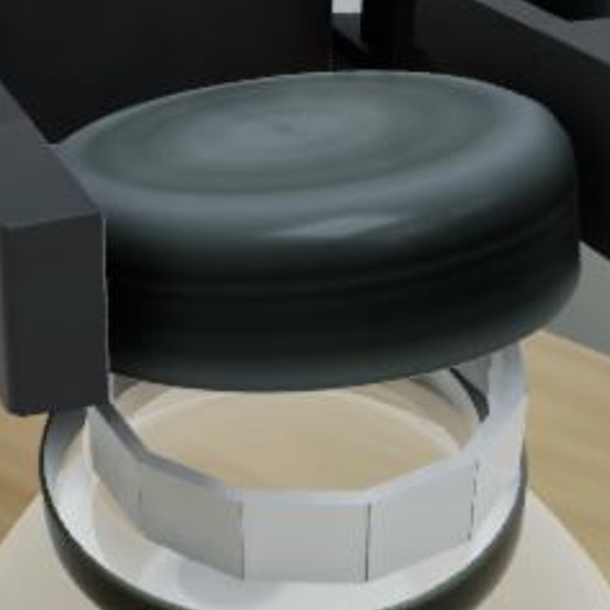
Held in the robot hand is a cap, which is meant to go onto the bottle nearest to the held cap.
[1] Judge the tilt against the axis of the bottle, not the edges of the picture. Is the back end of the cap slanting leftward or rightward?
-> It slants leftward.

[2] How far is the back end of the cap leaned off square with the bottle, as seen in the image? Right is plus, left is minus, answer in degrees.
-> -4°

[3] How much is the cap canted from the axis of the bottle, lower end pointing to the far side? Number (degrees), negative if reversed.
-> -17

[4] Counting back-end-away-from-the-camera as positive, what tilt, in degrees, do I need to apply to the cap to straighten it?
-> -17 degrees

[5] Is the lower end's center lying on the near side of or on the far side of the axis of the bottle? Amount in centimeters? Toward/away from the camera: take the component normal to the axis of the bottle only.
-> 0.06 cm to the near side

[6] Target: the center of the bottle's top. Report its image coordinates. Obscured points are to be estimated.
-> (295, 355)

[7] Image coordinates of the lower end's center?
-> (293, 285)

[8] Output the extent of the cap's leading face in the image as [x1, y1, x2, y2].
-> [36, 199, 579, 396]

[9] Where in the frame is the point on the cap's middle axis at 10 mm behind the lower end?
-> (284, 166)

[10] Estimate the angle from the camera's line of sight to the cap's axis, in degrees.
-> 68

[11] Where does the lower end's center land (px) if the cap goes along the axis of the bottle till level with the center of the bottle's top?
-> (293, 360)
